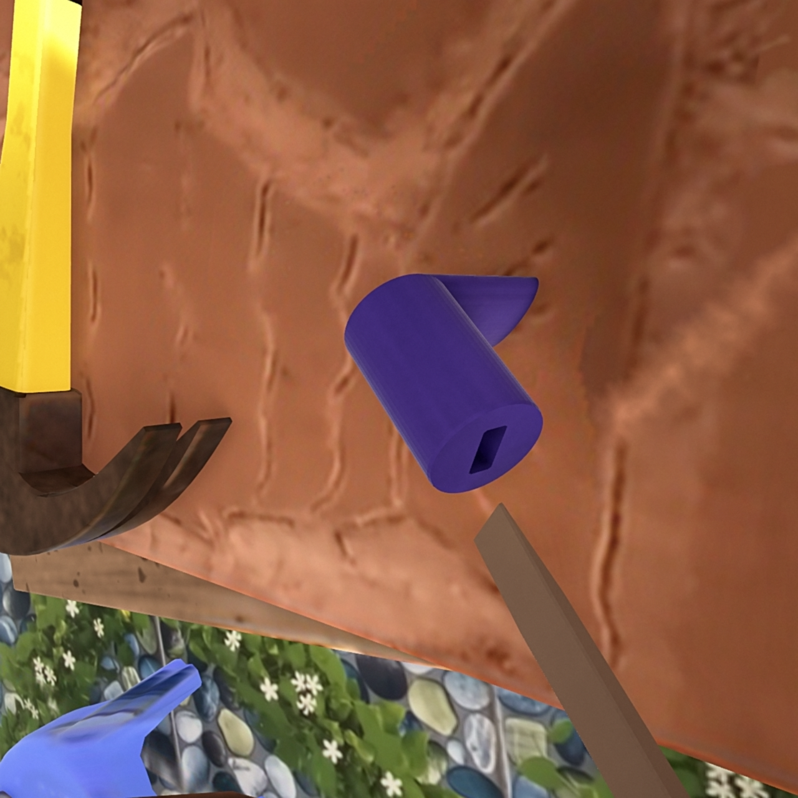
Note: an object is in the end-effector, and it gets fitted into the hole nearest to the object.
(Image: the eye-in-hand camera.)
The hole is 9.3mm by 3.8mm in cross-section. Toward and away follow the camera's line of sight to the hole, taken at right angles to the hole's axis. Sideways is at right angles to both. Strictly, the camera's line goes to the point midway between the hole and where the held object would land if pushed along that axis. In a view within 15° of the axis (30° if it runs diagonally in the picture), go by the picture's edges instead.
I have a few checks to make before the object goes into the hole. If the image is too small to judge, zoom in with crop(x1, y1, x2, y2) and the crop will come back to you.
crop(320, 350, 690, 720)
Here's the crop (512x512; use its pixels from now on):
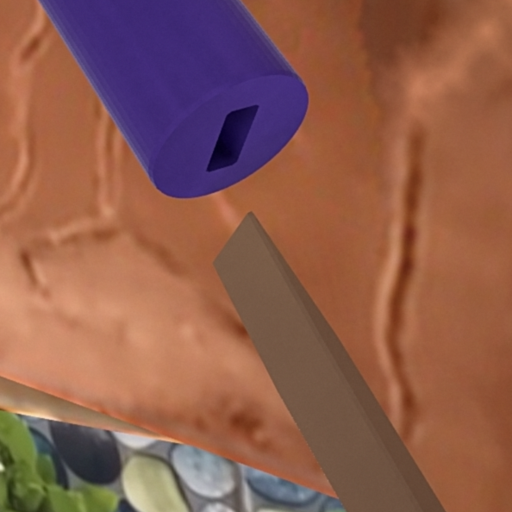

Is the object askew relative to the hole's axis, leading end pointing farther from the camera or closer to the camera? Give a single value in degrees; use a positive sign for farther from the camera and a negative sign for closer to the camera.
+4

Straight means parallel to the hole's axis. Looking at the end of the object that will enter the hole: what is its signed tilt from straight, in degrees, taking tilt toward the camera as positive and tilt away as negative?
-4°

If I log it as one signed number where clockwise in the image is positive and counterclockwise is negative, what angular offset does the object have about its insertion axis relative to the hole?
17°

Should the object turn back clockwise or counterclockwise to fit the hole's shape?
counterclockwise

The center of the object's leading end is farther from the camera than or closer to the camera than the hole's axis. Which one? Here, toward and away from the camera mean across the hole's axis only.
Farther

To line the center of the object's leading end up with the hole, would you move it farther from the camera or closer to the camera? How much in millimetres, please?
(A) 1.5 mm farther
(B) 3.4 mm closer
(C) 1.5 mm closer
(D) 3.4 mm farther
B

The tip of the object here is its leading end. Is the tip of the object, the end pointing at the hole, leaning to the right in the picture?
Yes

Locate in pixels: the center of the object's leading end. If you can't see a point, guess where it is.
(232, 238)

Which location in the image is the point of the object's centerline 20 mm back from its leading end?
(336, 414)

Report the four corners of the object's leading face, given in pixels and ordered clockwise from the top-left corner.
(248, 211), (255, 210), (216, 264), (210, 265)

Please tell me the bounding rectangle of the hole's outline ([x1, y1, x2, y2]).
[205, 103, 260, 173]

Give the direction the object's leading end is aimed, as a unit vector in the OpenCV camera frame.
[-0.39, -0.67, 0.63]

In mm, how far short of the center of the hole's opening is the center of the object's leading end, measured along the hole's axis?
7.3 mm

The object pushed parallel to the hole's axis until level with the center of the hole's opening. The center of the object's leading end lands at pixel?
(195, 182)

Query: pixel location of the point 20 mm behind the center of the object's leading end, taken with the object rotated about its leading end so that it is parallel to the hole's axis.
(346, 414)
